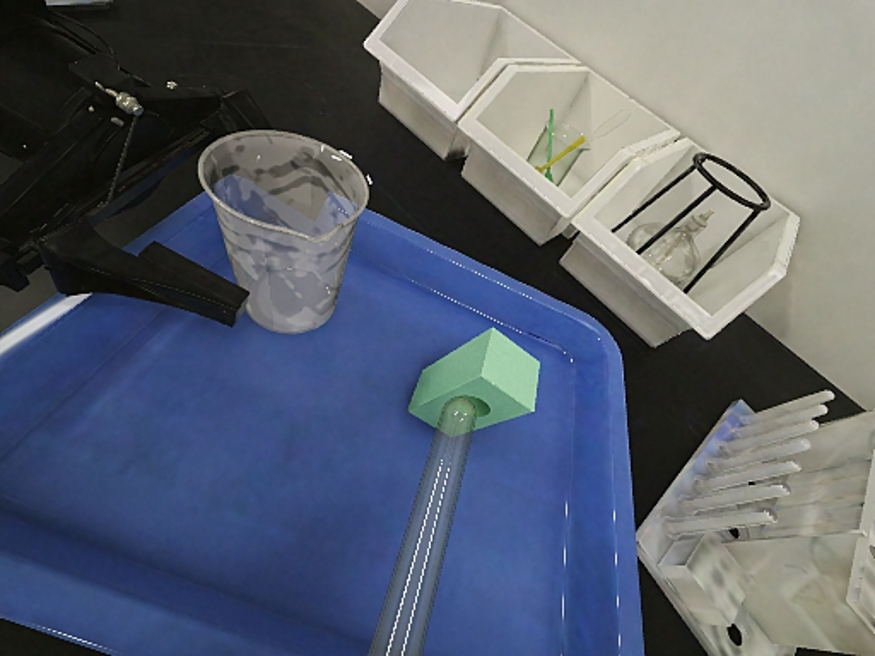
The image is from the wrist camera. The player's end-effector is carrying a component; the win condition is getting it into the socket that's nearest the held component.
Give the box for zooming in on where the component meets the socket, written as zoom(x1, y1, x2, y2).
zoom(360, 350, 580, 570)
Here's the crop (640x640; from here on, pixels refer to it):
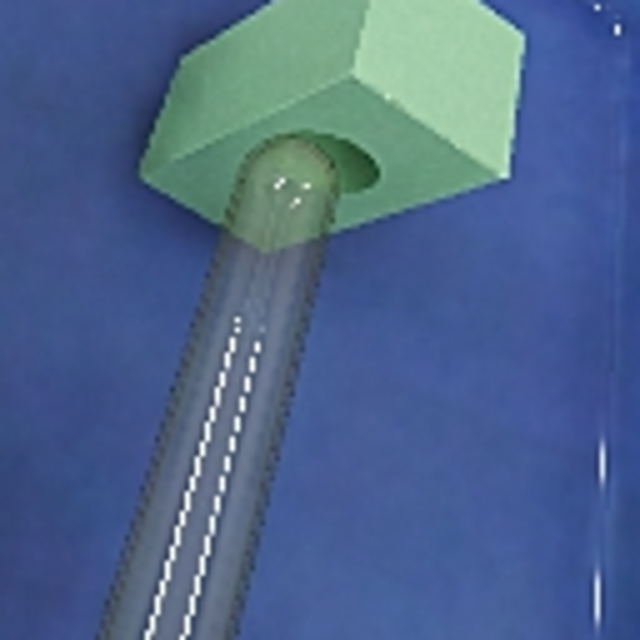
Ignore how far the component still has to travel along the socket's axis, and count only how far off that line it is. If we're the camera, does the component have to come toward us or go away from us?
away from us
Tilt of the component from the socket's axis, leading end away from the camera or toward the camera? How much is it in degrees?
0 deg
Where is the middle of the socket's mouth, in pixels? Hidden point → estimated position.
(322, 162)
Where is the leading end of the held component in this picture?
(299, 143)
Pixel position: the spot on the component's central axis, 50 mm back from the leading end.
(226, 413)
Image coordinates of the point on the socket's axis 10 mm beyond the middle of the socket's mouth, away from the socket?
(311, 208)
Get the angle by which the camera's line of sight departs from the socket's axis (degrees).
61 deg
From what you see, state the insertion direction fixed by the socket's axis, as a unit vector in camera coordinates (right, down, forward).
[0.28, -0.73, 0.63]
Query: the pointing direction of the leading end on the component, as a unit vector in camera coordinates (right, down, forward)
[0.27, -0.73, 0.63]
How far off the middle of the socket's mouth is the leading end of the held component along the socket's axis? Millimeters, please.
1 mm
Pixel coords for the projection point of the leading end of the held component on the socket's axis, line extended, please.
(321, 167)
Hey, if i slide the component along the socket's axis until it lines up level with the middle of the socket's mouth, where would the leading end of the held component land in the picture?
(300, 138)
